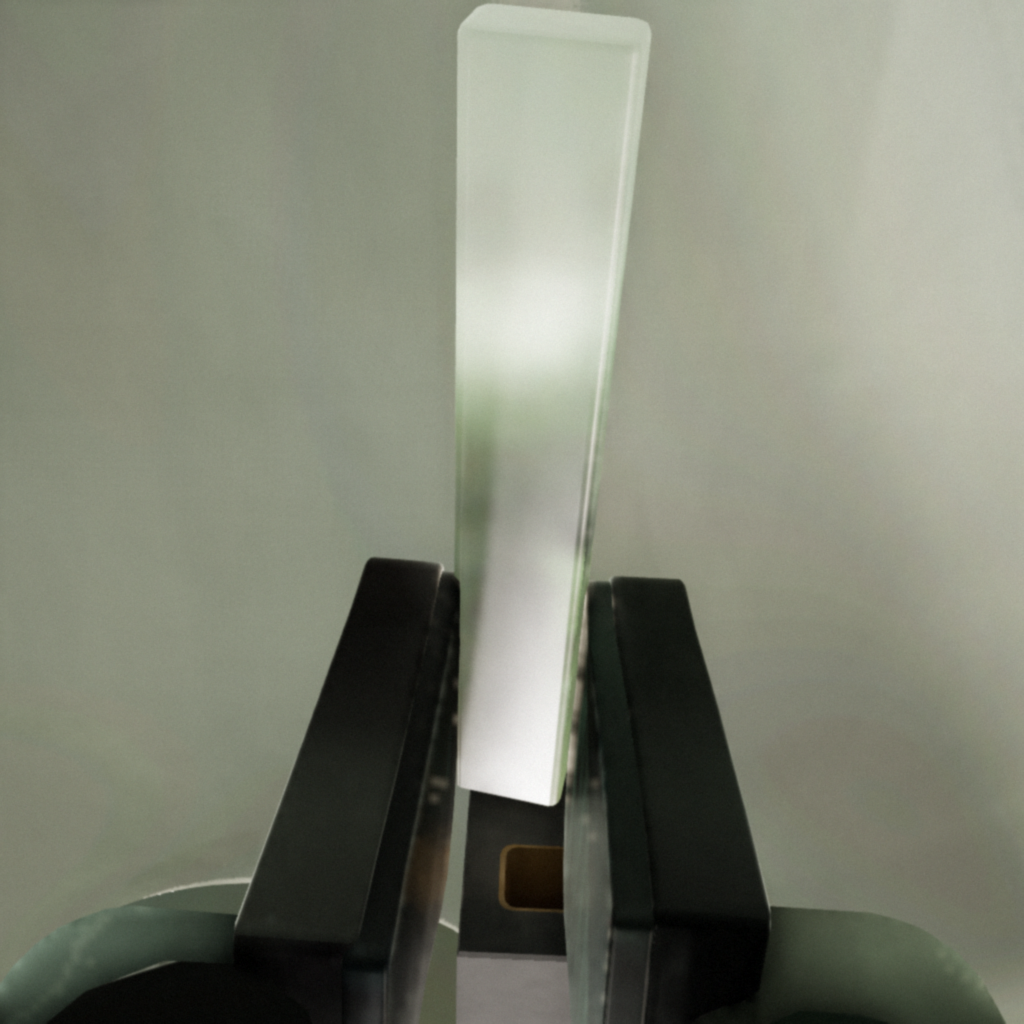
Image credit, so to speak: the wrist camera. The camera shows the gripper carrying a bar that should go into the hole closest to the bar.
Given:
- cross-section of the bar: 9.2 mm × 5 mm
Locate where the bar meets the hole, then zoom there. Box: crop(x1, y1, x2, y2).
crop(280, 450, 840, 1010)
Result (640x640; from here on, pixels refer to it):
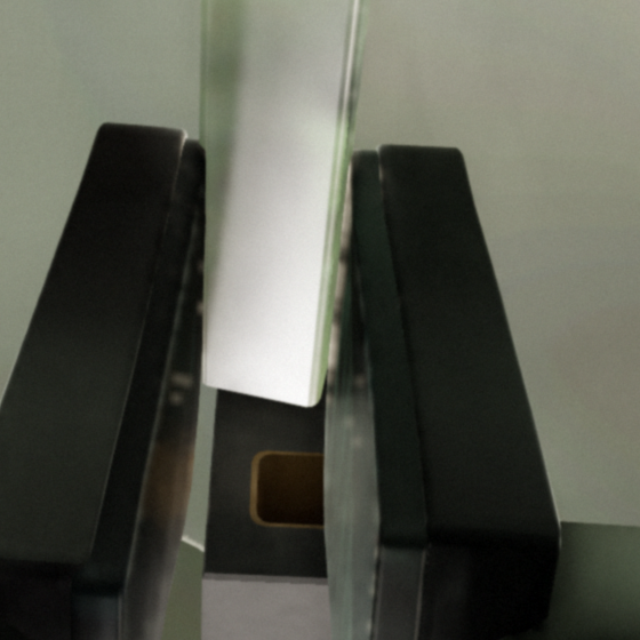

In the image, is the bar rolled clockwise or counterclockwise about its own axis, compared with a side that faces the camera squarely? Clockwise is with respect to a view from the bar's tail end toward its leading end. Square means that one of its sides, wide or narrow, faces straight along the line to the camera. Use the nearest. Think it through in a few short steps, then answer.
Across its leading end, its midline runs from (203, 360) to (324, 385)
Square to the camera, that would run from (201, 368) to (325, 376)
So it's rolled about 10° clockwise
Final answer: Clockwise

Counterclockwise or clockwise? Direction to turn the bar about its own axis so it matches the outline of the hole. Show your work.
Across its leading end, its midline runs from (203, 360) to (324, 385)
Matched to the hole, that would run from (201, 369) to (325, 375)
So it's rolled about 11° clockwise
Final answer: Counterclockwise

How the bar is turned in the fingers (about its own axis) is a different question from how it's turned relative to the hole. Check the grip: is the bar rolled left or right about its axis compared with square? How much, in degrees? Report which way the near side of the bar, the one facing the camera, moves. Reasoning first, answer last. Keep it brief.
Across its leading end, its midline runs from (203, 360) to (324, 385)
Square in the fingers, that would run from (201, 369) to (325, 375)
So it's rolled about 11° left
Final answer: 11 degrees left

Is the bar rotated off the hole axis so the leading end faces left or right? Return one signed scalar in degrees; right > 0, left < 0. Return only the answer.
-1

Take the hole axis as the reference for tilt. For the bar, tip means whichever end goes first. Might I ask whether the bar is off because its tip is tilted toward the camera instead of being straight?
No

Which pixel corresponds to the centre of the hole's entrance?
(324, 489)

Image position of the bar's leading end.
(263, 372)

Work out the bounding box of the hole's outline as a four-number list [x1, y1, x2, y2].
[255, 453, 394, 528]

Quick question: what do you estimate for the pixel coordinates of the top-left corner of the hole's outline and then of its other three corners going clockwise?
(258, 453), (390, 459), (394, 528), (255, 522)

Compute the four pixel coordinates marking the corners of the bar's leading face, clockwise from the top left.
(211, 334), (330, 358), (317, 413), (194, 386)

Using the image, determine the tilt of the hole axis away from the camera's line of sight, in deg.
38

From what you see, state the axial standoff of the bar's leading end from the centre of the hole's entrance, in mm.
12.9

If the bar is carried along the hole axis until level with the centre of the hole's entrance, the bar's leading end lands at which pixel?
(257, 484)
